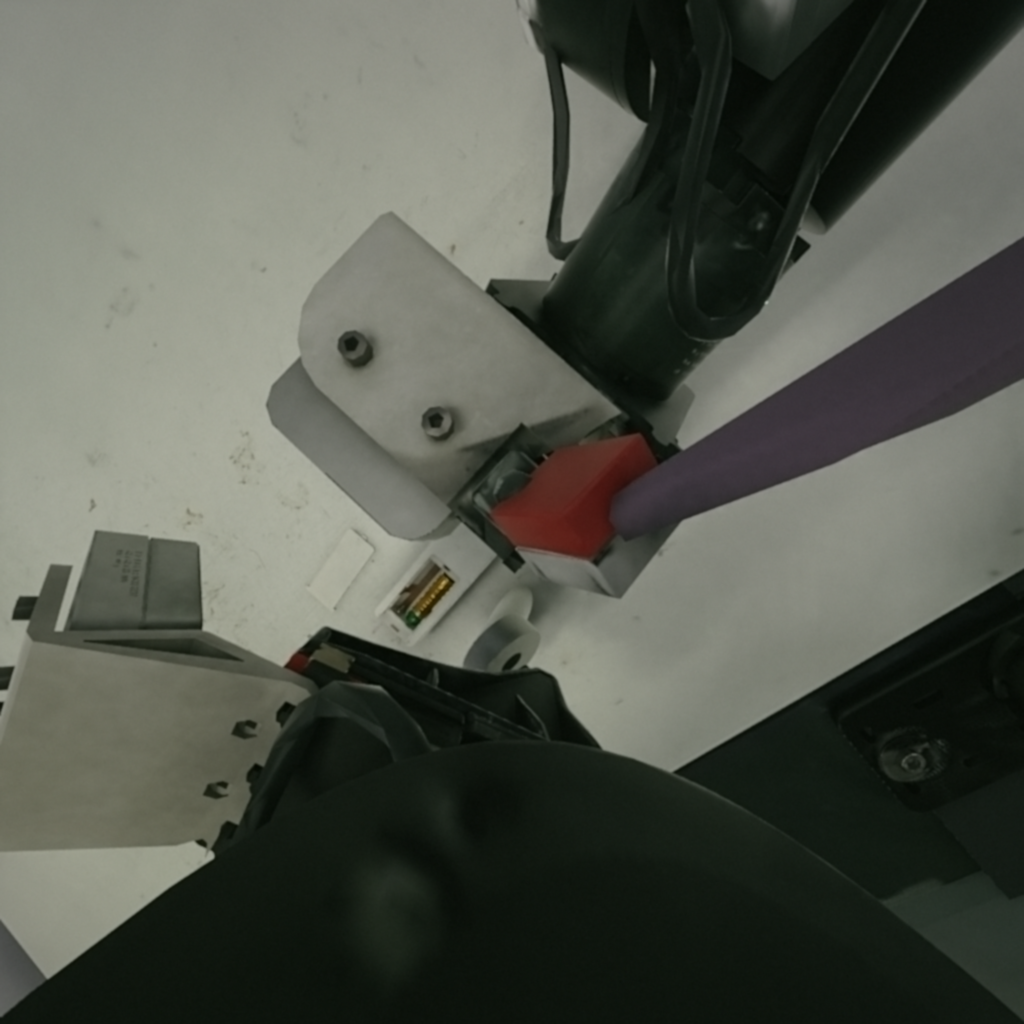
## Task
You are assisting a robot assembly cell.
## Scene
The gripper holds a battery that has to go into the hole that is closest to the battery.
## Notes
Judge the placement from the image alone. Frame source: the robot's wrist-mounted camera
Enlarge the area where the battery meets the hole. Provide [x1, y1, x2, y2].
[470, 610, 570, 710]
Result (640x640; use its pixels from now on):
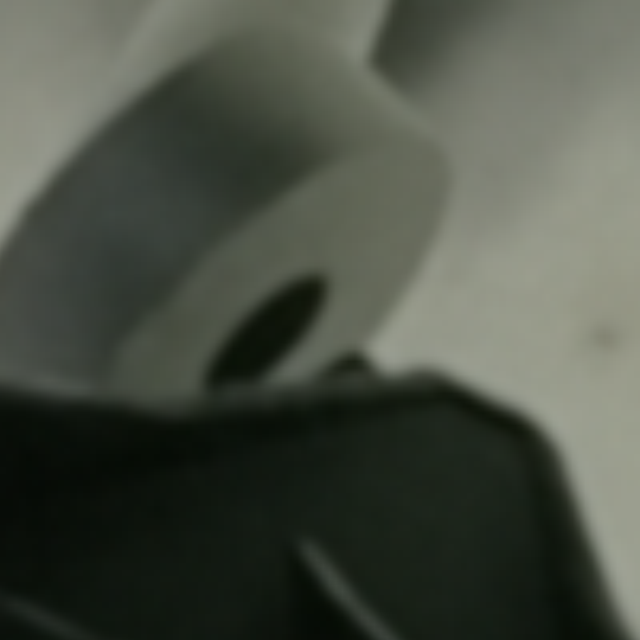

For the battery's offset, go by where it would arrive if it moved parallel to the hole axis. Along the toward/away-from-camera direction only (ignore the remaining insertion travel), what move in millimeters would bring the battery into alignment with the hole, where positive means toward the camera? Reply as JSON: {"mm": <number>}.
{"mm": -9}
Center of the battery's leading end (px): [310, 384]
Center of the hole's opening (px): [265, 339]
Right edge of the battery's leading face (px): [353, 338]
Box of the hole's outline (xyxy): [201, 274, 328, 404]
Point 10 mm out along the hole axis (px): [344, 428]
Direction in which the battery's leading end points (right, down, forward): [-0.66, -0.52, 0.54]
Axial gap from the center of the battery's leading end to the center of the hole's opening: 8 mm
